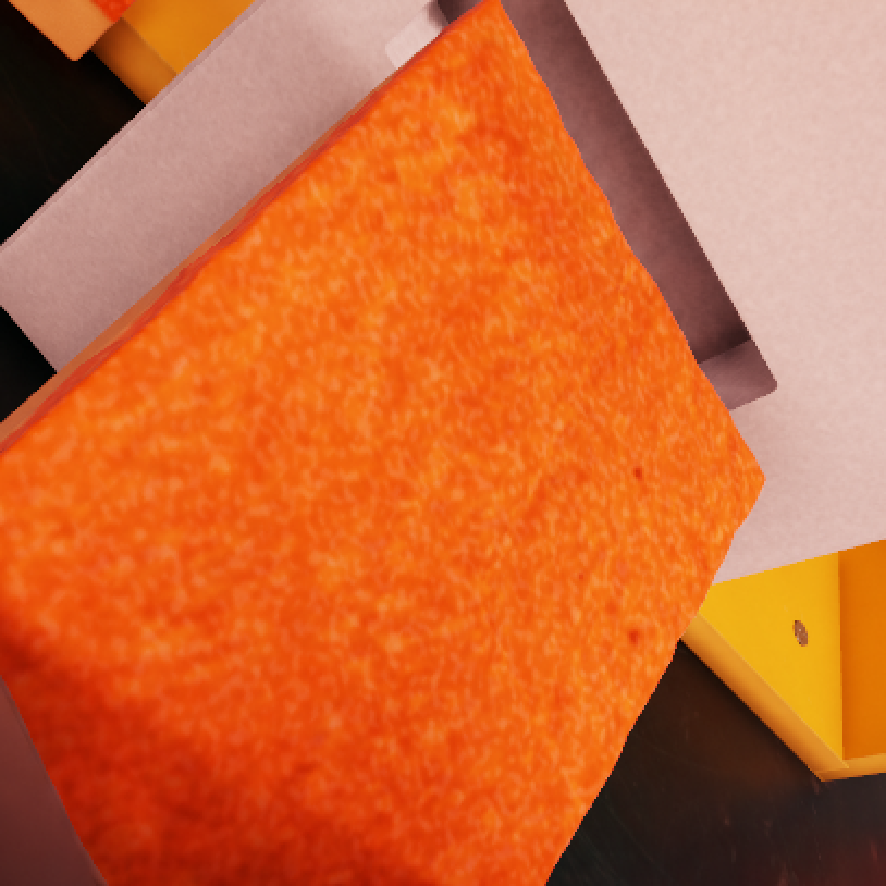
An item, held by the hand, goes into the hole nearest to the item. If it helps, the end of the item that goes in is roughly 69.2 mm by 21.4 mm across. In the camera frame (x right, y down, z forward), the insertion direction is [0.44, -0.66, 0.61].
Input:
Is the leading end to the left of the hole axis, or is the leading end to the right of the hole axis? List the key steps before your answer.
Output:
Leading end at (579, 287), hole at (585, 220)
Gap along the axis ≈ 15.9 mm
Pushed straight in, it lands at (608, 232)
Its miss has a component of 25.6 px to the right
Scale that way ≈ 7.5 px/mm
Offset = 25.6 / 7.5 = 3.4 mm
Answer: Right

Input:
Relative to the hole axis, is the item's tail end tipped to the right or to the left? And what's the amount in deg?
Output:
Left, 7°

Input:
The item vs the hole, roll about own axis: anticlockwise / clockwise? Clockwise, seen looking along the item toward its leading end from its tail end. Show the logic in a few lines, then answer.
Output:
Across its leading end, its midline runs from (434, 38) to (699, 495)
Matched to the hole, that would run from (429, 42) to (706, 494)
So it's rolled about 2° clockwise
Answer: Clockwise

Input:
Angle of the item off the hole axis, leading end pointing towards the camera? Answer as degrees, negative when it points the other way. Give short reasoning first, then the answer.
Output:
If it were straight, the item would be seen about 29° from end-on
It's seen about 39° from end-on
Its tail end leans 39 - 29 = 10° further from the camera, so its leading end points nearer to the camera
Answer: 10

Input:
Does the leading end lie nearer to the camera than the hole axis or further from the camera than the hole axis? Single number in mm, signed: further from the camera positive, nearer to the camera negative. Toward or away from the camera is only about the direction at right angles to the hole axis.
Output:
0.1
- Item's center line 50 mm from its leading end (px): (374, 549)
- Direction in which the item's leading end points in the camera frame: [0.57, -0.69, 0.45]
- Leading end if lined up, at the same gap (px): (554, 274)
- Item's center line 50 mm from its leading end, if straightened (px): (451, 527)
